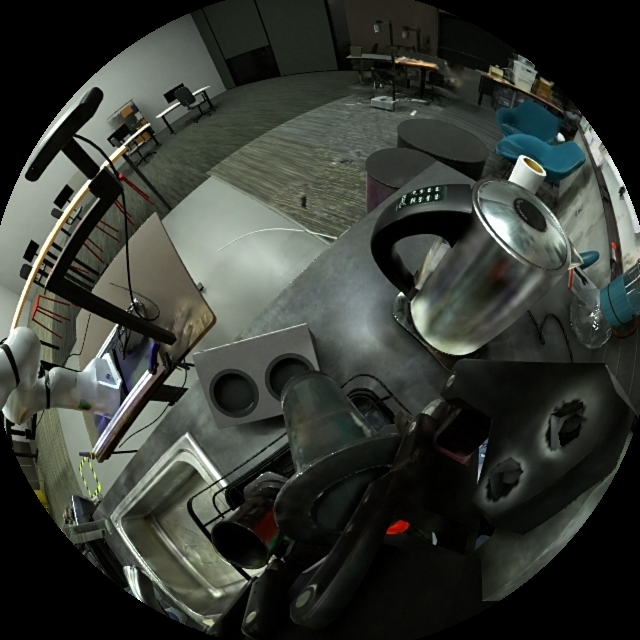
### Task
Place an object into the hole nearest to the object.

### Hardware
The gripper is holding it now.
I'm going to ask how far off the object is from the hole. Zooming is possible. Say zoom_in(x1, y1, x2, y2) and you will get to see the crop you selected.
zoom_in(240, 270, 490, 520)
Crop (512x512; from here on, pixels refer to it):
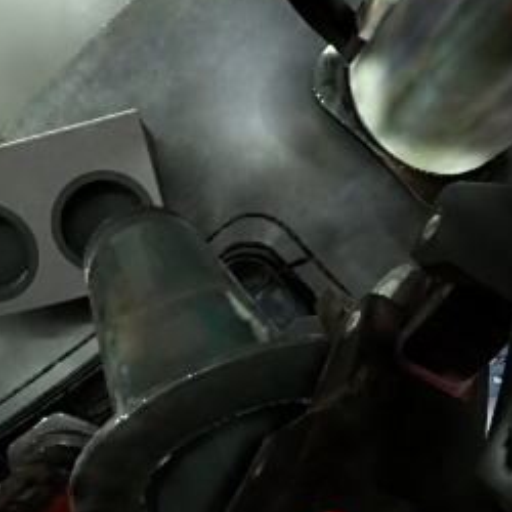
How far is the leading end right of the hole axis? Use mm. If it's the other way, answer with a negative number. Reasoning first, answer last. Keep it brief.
Leading end at (145, 262), hole at (104, 223)
Gap along the axis ≈ 89.1 mm
Pushed straight in, it lands at (125, 215)
Its miss has a component of 21.6 px right
Scale that way ≈ 1.6 px/mm
Offset = 21.6 / 1.6 = 13.5 mm
Final answer: 13.5
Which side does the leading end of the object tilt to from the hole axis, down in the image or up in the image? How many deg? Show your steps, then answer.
Leading end at (145, 262)
50 mm back along its center line: (173, 323)
If it were straight, that would be at (165, 310)
The difference has a component of 14.5 px down in the image
At about 2.53 px/mm, that's 14.5 / 2.53 = 5.7 mm
Its tail end leans asin(5.7 / 50) = 7° that way, so its leading end points up in the image
Final answer: up, 7 degrees
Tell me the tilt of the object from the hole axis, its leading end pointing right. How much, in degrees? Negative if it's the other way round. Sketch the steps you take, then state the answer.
Leading end at (145, 262)
50 mm back along its center line: (173, 323)
If it were straight, that would be at (165, 310)
The difference has a component of 8.6 px right
At about 2.88 px/mm, that's 8.6 / 2.88 = 3.0 mm
Its tail end leans asin(3.0 / 50) = 3° that way, so its leading end points left
Final answer: -3
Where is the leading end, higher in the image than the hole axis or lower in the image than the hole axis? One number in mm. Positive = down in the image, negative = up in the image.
-5.0
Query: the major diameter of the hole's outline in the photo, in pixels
88 px
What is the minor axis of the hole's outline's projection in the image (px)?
85 px
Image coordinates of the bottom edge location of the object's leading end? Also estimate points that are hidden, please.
(144, 315)
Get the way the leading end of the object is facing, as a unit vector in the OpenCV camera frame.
[-0.23, -0.12, 0.97]
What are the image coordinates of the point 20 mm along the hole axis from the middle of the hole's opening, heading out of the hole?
(106, 232)
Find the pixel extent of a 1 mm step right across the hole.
1.6
